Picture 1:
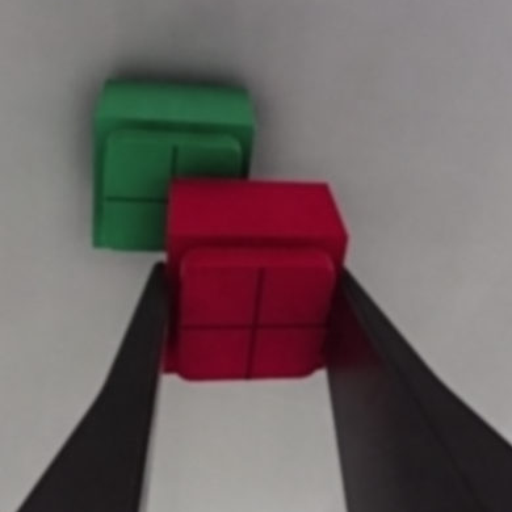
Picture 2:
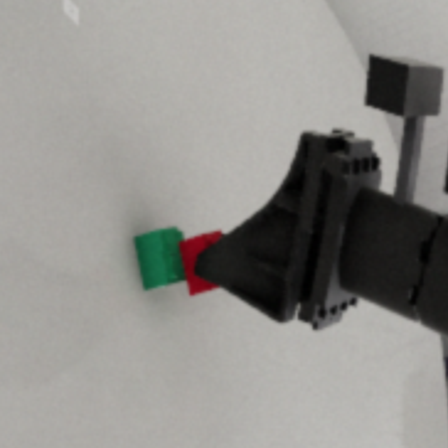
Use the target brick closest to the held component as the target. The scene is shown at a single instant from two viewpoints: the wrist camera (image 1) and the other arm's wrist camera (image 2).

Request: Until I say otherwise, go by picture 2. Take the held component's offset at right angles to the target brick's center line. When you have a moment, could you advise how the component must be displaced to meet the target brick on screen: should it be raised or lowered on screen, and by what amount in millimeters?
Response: Raised, 9.7 mm
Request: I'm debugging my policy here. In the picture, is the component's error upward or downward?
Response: Downward
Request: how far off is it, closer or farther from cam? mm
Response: farther, 15.5 mm
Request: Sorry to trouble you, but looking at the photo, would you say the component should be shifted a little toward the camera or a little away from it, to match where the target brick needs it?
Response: toward
